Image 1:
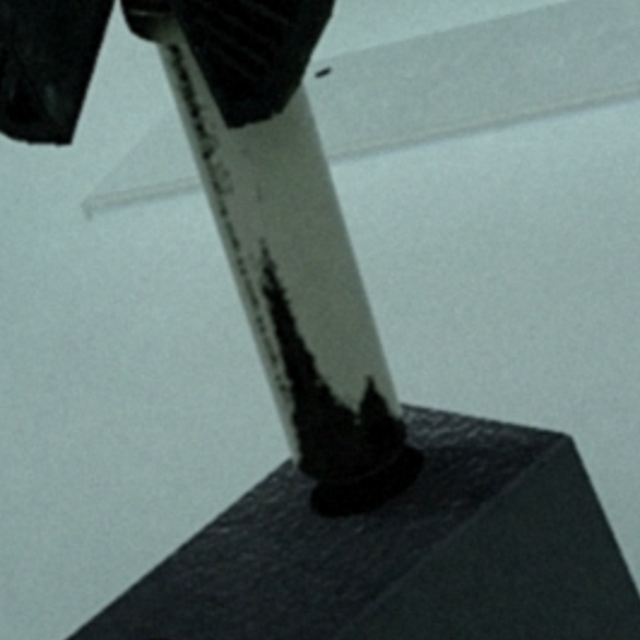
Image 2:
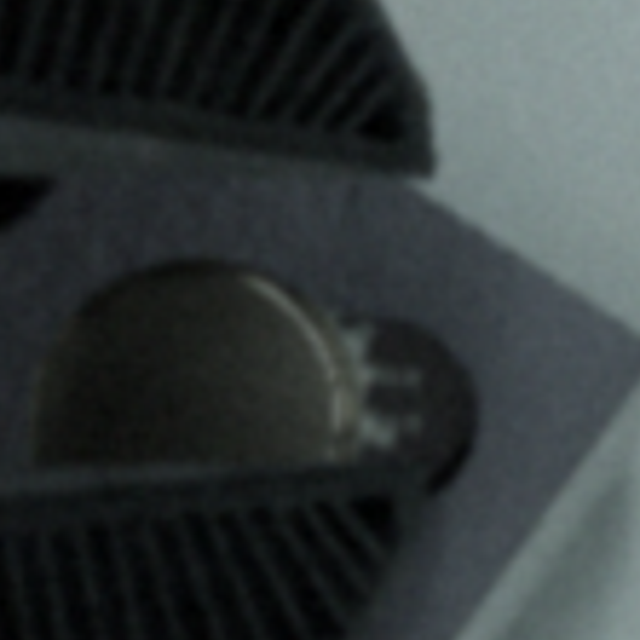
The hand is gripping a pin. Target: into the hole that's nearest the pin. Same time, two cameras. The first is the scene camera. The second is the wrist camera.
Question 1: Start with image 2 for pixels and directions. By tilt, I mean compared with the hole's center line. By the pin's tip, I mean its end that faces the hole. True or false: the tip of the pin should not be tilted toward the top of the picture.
True
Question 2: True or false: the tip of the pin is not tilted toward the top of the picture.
False
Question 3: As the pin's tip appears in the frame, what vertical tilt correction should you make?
Tip tilted down
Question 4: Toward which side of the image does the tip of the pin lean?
Right
